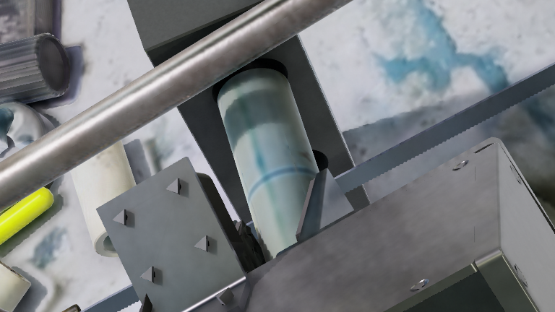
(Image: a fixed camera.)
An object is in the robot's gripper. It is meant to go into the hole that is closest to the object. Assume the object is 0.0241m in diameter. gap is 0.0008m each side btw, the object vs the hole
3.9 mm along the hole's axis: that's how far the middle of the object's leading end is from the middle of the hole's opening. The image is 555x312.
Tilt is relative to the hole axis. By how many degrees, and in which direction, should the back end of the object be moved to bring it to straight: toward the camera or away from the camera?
7°, away from the camera
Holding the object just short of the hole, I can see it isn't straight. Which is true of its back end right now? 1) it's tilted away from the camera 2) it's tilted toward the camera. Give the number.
2
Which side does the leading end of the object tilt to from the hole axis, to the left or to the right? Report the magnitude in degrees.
right, 2°
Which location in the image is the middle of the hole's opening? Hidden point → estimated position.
(250, 84)
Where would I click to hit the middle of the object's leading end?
(253, 93)
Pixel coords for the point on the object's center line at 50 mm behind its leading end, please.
(290, 208)
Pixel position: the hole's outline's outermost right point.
(287, 70)
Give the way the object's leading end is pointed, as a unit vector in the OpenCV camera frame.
[-0.23, -0.73, 0.65]
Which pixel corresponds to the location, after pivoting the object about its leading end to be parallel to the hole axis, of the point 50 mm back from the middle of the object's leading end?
(300, 216)
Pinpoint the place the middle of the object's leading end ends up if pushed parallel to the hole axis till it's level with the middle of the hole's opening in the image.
(249, 84)
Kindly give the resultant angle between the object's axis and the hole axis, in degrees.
8°
